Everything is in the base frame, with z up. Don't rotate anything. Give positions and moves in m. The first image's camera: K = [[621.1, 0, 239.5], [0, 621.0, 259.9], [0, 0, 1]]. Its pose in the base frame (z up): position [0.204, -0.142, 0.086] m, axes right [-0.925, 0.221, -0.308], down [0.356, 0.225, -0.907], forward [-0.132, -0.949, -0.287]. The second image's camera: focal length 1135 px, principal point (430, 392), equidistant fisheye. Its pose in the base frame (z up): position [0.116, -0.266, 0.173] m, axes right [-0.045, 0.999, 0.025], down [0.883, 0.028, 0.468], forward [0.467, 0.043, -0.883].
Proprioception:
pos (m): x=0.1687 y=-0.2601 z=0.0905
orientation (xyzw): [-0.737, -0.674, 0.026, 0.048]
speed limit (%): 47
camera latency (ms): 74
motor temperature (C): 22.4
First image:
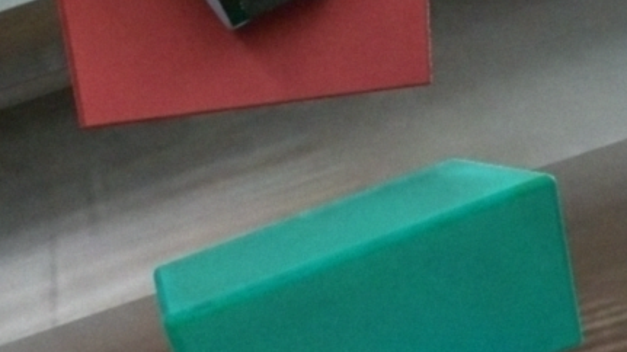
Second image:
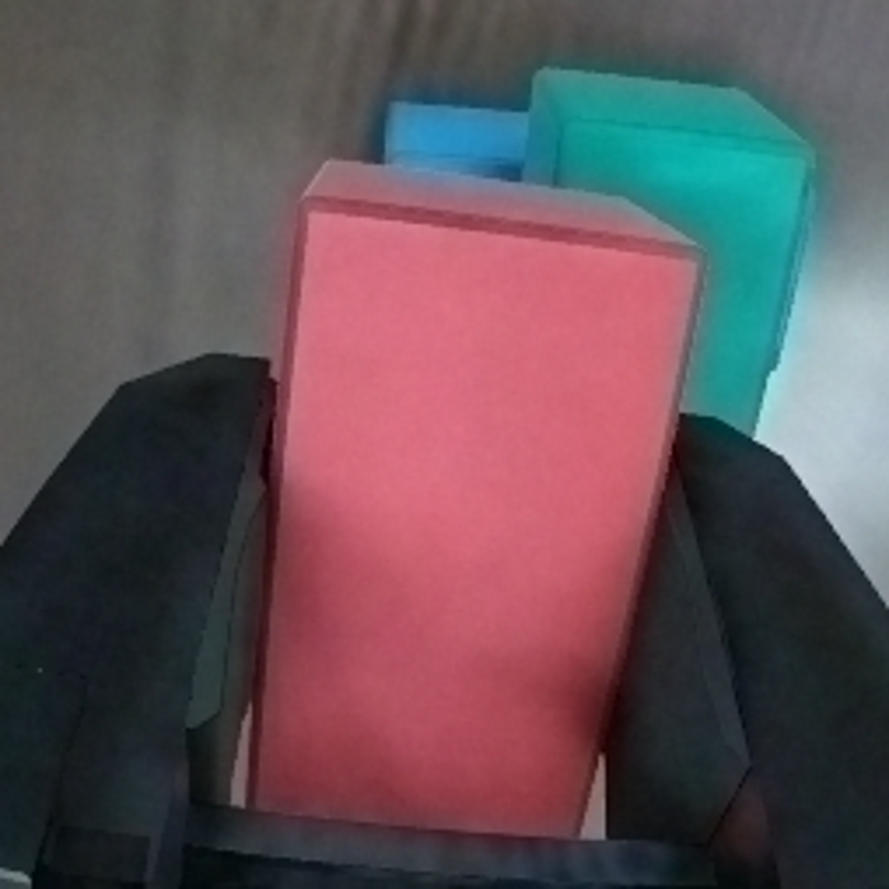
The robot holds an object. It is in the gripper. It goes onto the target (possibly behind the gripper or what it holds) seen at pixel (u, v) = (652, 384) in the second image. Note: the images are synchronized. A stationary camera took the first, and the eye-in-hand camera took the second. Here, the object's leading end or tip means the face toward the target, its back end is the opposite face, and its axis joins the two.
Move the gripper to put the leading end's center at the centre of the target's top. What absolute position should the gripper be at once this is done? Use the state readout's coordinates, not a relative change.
x=0.1675 y=-0.2342 z=0.0703
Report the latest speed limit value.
47%
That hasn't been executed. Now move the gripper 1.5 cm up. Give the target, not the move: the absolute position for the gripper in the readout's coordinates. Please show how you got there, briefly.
Now at x=0.1687 y=-0.2601 z=0.0905
Move by x=0.0000 y=0.0000 z=0.0150
x: 0.1687 + 0.0000 = 0.1687
y: -0.2601 + 0.0000 = -0.2601
z: 0.0905 + 0.0150 = 0.1055
Answer: x=0.1687 y=-0.2601 z=0.1055
